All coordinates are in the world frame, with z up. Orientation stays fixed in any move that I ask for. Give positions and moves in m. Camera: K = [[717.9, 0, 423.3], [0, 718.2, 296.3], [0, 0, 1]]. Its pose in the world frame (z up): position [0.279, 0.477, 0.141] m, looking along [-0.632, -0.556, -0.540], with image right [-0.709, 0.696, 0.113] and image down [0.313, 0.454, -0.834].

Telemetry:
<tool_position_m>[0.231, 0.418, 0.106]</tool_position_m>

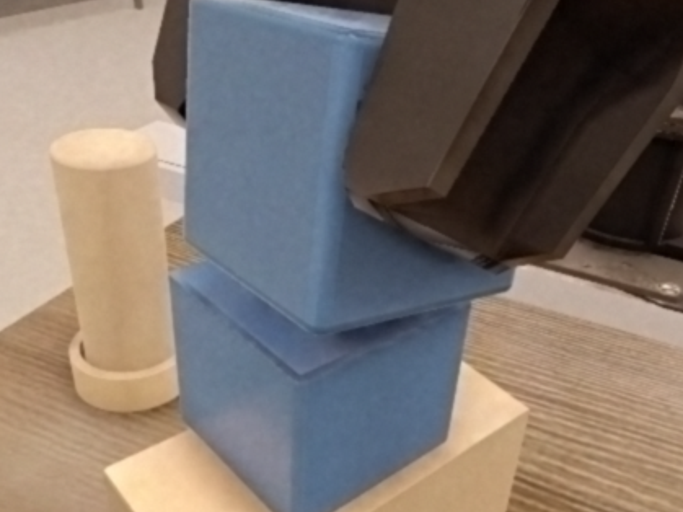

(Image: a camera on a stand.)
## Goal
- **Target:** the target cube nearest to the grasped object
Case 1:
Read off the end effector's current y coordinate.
0.418 m
